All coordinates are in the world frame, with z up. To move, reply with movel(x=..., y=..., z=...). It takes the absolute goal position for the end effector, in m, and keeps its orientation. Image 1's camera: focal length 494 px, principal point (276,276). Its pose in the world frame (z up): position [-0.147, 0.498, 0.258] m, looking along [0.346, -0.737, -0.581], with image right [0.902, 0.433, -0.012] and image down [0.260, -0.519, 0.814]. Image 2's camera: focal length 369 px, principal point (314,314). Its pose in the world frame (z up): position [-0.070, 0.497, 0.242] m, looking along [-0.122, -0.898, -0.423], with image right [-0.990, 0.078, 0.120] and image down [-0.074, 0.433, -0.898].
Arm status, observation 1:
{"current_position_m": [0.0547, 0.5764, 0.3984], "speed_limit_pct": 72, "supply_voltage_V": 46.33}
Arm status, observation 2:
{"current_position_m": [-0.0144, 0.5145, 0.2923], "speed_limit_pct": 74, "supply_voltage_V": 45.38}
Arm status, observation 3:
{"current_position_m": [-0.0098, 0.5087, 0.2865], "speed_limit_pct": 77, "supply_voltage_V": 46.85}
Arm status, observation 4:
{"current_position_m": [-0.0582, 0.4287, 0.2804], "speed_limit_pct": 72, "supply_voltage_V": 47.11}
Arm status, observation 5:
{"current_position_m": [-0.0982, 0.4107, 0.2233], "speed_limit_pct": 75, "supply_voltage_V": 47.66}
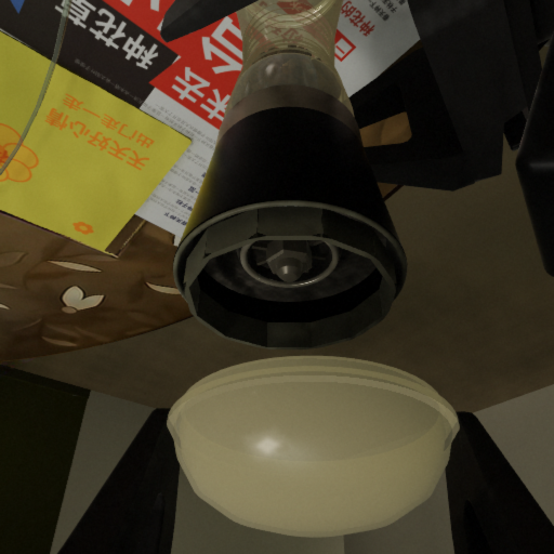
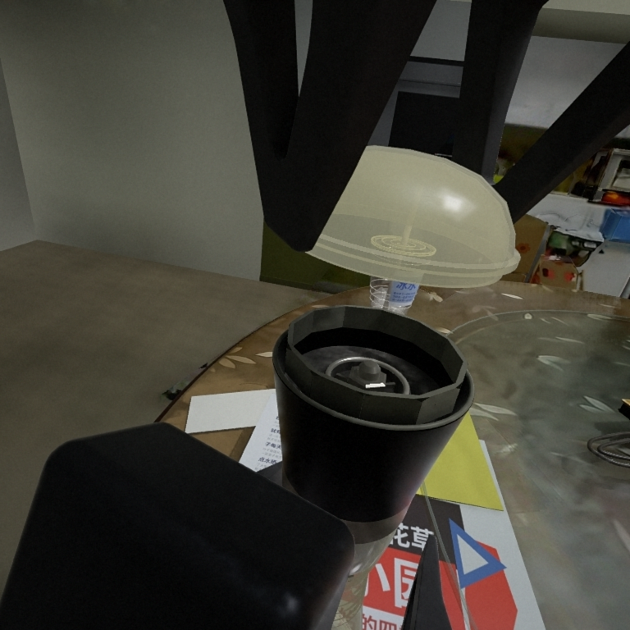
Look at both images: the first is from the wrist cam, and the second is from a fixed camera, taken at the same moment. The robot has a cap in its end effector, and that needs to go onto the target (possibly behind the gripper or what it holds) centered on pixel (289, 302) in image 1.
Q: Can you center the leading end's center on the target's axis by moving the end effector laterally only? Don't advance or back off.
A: movel(x=-0.1017, y=0.4082, z=0.2233)
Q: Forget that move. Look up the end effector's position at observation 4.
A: [-0.0582, 0.4287, 0.2804]
